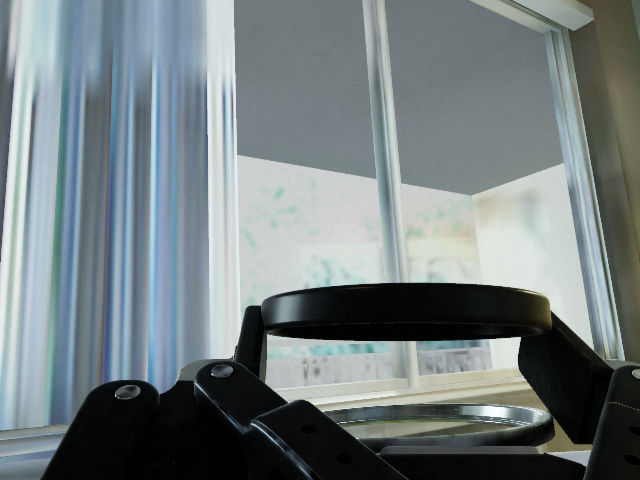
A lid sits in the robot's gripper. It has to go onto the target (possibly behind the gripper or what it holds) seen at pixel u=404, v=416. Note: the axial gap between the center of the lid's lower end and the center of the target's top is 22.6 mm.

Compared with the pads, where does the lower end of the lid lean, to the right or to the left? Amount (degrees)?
0°
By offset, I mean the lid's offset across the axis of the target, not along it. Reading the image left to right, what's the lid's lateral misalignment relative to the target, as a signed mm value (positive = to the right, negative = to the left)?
+0.9 mm
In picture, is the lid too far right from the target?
Yes
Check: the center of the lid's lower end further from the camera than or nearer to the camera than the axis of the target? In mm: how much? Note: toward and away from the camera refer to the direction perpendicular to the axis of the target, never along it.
Can't tell exactly from this view: probably between 5.0 mm nearer and 5.0 mm further. I'd look again from closer, or from another side.
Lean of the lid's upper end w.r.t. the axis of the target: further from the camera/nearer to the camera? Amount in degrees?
2° further
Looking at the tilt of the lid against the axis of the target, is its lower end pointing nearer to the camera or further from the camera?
Nearer
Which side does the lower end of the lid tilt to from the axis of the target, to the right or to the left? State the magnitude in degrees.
3° left
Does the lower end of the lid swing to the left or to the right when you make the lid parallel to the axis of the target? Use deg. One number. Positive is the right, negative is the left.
3
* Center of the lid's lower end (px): [400, 334]
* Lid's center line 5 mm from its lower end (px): [400, 317]
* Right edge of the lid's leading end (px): [547, 333]
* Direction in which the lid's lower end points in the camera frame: [-0.01, 0.97, -0.24]
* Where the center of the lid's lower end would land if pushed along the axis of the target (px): [407, 415]
